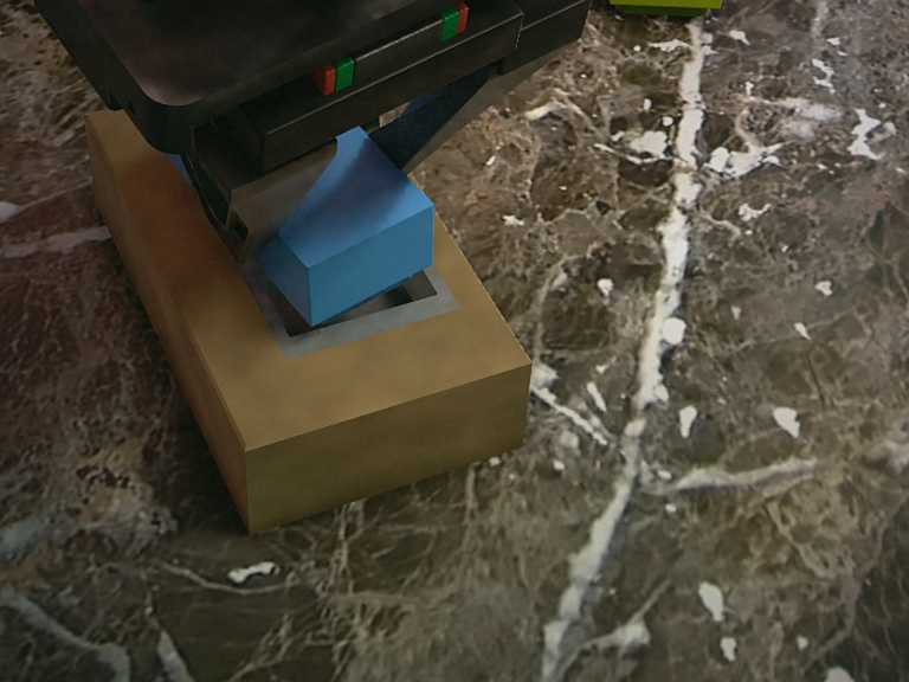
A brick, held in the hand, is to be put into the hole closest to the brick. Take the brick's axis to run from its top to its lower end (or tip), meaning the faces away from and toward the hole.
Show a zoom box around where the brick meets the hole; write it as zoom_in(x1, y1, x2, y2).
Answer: zoom_in(70, 0, 510, 440)
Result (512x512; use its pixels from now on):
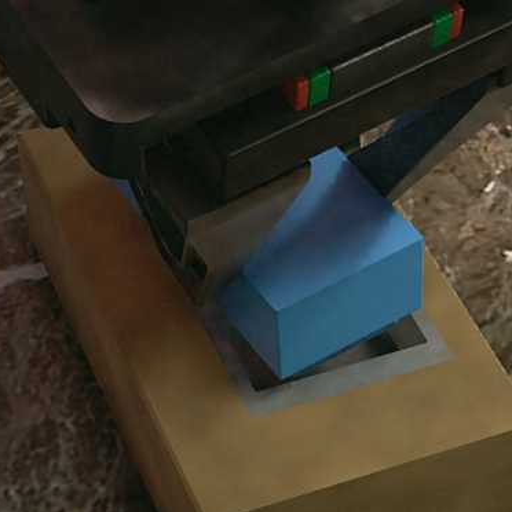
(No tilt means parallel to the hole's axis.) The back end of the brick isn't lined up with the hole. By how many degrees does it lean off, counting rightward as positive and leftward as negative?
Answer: -2°
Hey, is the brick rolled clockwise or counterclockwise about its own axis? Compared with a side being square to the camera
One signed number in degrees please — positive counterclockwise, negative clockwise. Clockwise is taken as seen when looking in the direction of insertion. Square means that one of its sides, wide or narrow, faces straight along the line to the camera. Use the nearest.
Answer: 29
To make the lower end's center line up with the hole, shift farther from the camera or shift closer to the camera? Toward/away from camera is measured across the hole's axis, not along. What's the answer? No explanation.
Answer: farther
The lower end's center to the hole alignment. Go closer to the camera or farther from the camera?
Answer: farther
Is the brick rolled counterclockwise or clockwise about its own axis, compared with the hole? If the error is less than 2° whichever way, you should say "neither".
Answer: counterclockwise
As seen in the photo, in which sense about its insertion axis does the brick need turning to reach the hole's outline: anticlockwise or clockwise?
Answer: clockwise
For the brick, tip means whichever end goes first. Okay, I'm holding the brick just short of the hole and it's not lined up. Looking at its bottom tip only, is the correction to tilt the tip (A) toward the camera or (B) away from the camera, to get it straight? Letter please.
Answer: A
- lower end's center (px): [262, 257]
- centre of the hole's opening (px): [277, 251]
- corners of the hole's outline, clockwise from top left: [137, 167], [297, 127], [428, 342], [255, 392]
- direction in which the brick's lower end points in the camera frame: [-0.02, 0.63, 0.78]
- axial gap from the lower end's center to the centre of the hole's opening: 1.8 mm
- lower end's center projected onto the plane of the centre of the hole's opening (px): [262, 263]
